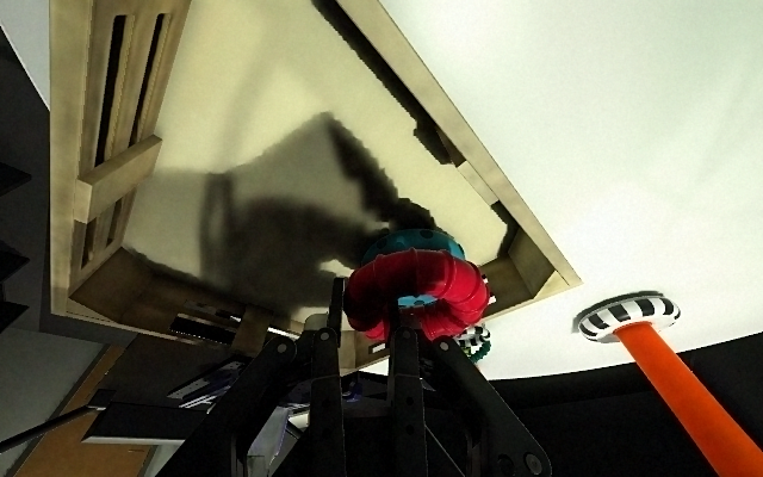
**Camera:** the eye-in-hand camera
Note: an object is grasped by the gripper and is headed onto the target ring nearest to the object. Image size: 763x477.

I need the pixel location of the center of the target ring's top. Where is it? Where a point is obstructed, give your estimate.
[414, 284]
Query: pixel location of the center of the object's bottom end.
[411, 284]
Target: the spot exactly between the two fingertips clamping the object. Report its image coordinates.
[363, 289]
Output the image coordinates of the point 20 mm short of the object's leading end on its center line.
[414, 310]
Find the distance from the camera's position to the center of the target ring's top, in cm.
21.3 cm
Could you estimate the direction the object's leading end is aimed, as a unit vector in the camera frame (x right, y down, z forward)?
[-0.02, -0.71, 0.70]
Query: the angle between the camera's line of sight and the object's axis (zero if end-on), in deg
57.1 degrees
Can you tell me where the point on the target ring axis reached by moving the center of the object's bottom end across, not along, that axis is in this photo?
[418, 307]
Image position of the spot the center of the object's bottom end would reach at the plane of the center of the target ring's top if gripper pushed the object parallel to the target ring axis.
[407, 260]
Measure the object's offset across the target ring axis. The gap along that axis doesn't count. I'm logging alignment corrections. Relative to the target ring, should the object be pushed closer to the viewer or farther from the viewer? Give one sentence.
It should be pushed farther from the viewer.
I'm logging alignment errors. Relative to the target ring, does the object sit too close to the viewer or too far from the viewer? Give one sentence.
It sits too close to the viewer.
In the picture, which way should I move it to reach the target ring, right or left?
right
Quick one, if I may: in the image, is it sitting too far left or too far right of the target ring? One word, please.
left
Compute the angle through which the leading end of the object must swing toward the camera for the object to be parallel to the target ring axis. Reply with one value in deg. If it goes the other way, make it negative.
-0.6
